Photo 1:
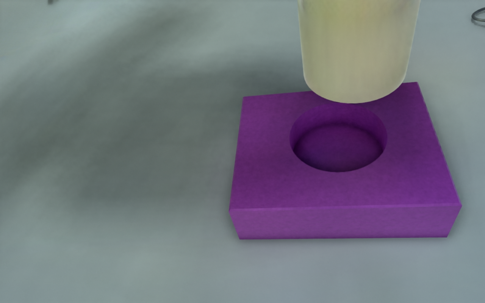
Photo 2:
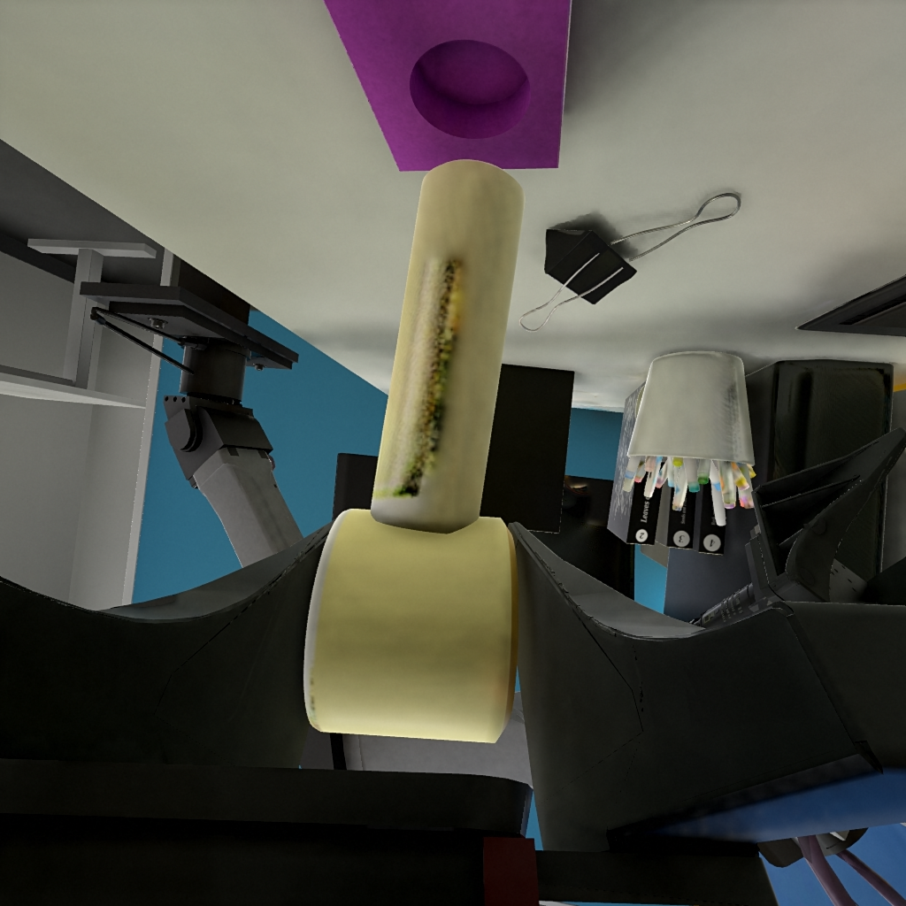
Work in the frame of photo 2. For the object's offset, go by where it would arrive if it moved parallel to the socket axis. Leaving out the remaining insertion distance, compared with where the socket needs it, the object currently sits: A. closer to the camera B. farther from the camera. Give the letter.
B
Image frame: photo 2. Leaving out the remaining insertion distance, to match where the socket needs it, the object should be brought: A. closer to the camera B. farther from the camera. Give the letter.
A
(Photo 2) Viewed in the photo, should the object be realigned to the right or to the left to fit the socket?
Left
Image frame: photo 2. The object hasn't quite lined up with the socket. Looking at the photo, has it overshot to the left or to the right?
It has overshot to the right.
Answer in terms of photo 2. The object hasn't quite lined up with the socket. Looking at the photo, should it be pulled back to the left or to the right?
It should be pulled back to the left.
